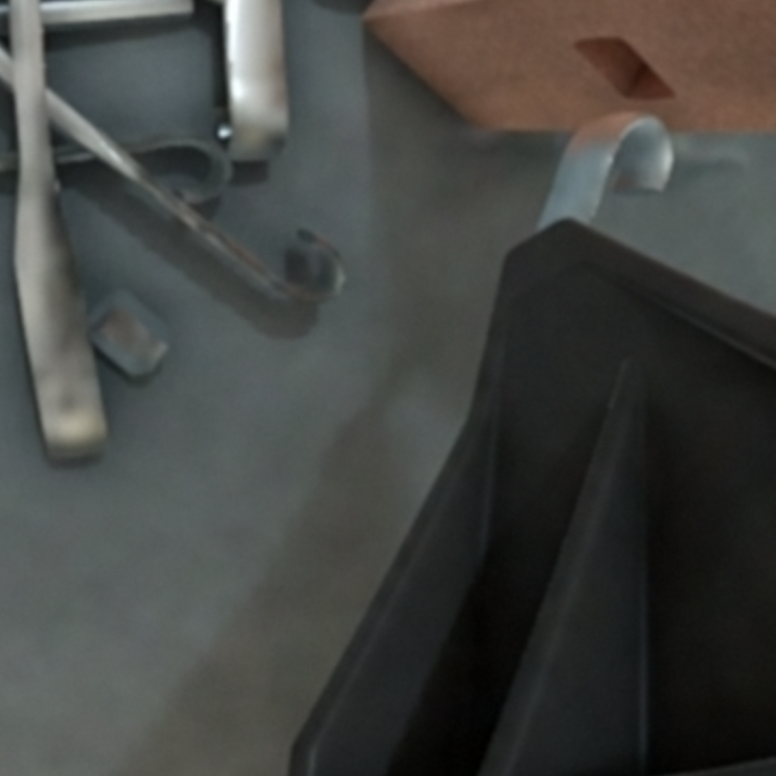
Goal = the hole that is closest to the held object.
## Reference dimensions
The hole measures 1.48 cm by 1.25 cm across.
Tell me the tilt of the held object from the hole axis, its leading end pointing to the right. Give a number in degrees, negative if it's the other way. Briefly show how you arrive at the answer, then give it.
Leading end at (635, 118)
10 mm back along its center line: (613, 178)
If it were straight, that would be at (603, 173)
The difference has a component of 10.7 px to the right
At about 6.95 px/mm, that's 10.7 / 6.95 = 1.5 mm
Its tail end leans asin(1.5 / 10) = 9° that way, so its leading end points to the left
Answer: -9

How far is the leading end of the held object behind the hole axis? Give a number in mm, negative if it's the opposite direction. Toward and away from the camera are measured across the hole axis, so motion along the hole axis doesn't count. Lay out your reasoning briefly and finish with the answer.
Leading end at (635, 118), hole at (624, 69)
Gap along the axis ≈ 6.2 mm
Pushed straight in, it lands at (654, 85)
Its miss has a component of 1.9 px toward the viewer
Scale that way ≈ 2.91 px/mm
Offset = 1.9 / 2.91 = 0.7 mm
Answer: -0.7

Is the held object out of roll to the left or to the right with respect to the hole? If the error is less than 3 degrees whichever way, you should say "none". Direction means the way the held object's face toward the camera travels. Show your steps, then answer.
Across its leading end, its midline runs from (619, 105) to (652, 130)
Matched to the hole, that would run from (619, 105) to (651, 130)
So it's rolled about 1° to the left
Answer: none

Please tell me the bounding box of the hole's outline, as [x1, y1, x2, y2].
[568, 34, 681, 100]

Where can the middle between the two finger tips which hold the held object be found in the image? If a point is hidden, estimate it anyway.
(557, 245)

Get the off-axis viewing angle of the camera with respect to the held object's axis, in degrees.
67
